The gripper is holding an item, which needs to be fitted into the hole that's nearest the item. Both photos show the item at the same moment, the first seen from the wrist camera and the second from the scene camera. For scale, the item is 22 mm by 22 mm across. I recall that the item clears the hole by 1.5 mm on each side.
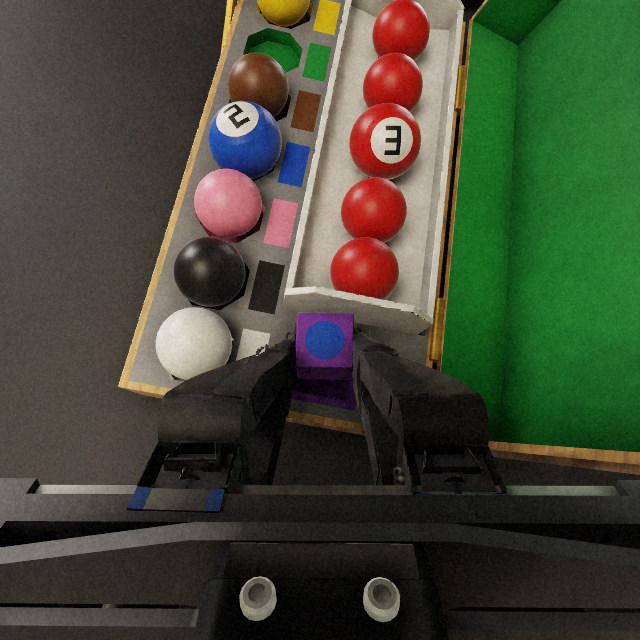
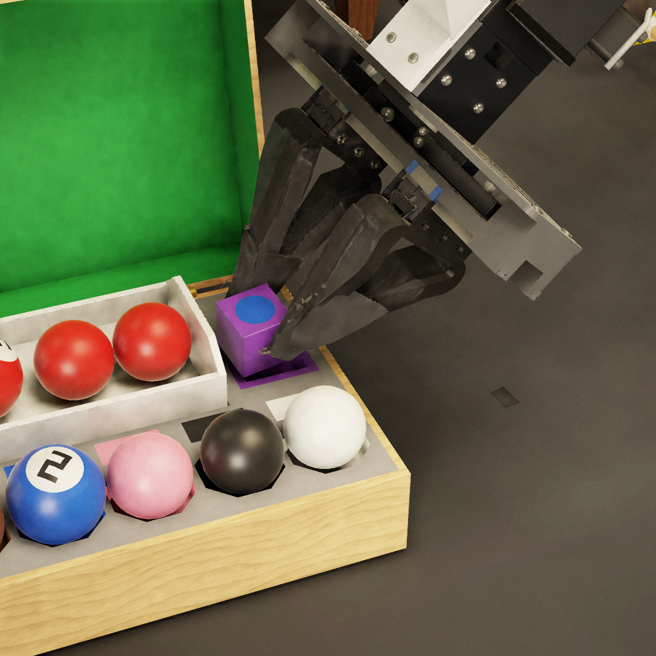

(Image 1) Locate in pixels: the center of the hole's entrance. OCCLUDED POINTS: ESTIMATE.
(324, 367)

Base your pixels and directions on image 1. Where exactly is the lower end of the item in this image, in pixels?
(325, 354)

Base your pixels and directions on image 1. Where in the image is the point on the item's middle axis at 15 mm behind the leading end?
(324, 344)

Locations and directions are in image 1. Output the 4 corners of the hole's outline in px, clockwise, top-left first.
(301, 333), (357, 345), (347, 401), (289, 389)

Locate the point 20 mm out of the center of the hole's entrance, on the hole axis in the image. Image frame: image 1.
(330, 359)

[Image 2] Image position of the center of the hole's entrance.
(265, 355)

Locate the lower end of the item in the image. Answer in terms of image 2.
(255, 350)

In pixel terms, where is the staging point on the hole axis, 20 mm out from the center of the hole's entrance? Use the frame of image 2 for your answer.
(265, 314)

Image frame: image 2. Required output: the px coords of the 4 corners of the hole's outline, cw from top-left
(224, 343), (284, 330), (307, 367), (246, 382)

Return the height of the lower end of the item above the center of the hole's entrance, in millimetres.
4.8

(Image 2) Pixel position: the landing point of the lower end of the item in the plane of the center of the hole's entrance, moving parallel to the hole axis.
(255, 360)

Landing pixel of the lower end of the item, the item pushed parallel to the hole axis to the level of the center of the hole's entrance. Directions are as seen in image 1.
(323, 356)

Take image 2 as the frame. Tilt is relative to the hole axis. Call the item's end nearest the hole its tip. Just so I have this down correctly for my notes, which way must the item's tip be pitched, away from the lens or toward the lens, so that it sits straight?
Toward

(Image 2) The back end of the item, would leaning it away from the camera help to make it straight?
Yes

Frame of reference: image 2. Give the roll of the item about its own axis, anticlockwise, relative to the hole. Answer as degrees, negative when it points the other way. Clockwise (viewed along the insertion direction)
9.0

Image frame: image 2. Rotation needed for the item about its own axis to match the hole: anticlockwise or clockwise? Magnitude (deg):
9.0° clockwise

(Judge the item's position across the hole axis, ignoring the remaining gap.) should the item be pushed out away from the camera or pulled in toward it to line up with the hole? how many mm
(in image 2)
pushed out away from the camera, 2.7 mm

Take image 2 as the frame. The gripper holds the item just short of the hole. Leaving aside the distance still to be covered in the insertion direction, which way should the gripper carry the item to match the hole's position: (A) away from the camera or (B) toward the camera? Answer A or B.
A

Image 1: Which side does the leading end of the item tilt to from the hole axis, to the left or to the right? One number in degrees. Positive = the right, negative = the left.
7.7

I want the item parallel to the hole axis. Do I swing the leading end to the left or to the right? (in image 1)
Left
